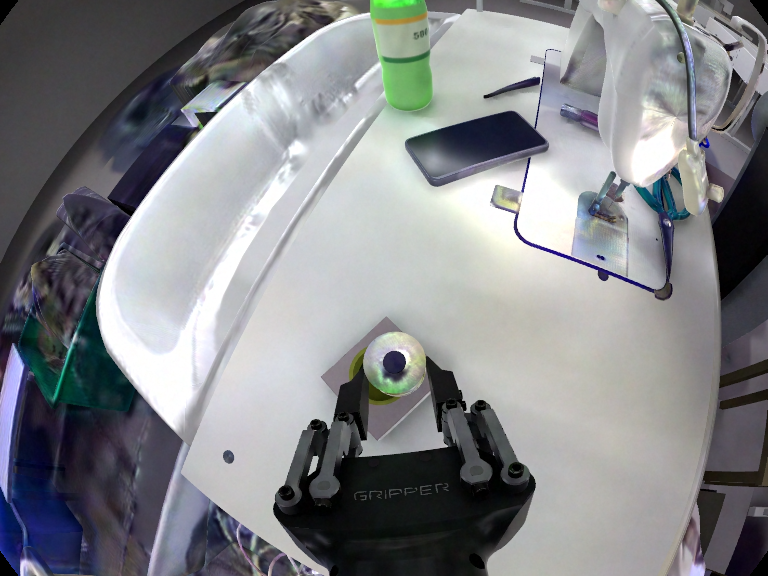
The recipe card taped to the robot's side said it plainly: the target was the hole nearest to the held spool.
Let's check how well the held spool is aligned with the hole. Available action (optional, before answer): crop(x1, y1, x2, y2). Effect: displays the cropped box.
crop(310, 310, 460, 460)
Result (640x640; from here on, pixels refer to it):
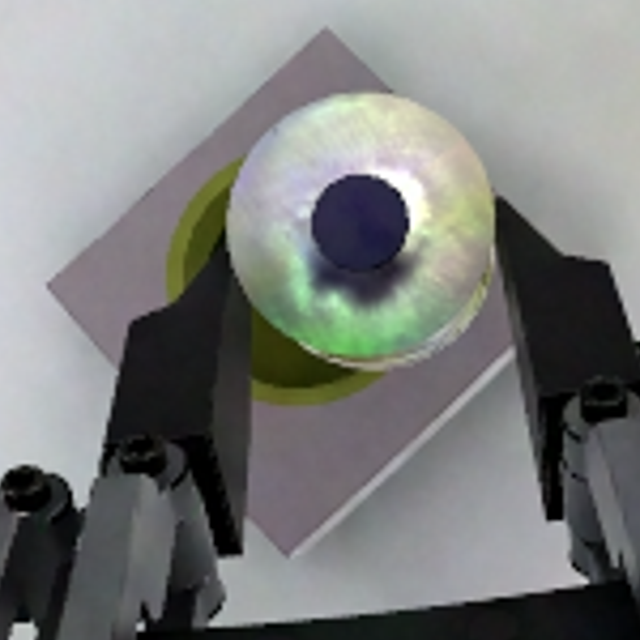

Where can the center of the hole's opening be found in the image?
[297, 272]

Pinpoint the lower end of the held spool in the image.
[376, 253]

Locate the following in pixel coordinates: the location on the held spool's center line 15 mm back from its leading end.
[367, 237]

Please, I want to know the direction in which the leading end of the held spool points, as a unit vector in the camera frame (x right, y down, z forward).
[0.12, 0.40, 0.91]

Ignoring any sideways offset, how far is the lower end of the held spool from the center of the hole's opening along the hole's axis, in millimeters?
Unclear from nearly end-on: roughly 8 to 33 mm. A look from the side would help.

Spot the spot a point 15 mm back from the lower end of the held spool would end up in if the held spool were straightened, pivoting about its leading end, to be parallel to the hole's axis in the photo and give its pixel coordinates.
[365, 236]

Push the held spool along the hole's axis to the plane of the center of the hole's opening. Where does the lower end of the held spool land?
[390, 276]

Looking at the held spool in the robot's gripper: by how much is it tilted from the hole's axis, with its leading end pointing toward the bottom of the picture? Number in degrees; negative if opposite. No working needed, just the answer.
-1

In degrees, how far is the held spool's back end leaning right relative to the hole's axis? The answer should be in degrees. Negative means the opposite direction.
1

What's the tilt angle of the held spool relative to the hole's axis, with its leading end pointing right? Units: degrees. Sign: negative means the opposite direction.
-1

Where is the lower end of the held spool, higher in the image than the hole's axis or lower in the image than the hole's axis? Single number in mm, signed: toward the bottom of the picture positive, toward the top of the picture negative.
1.2
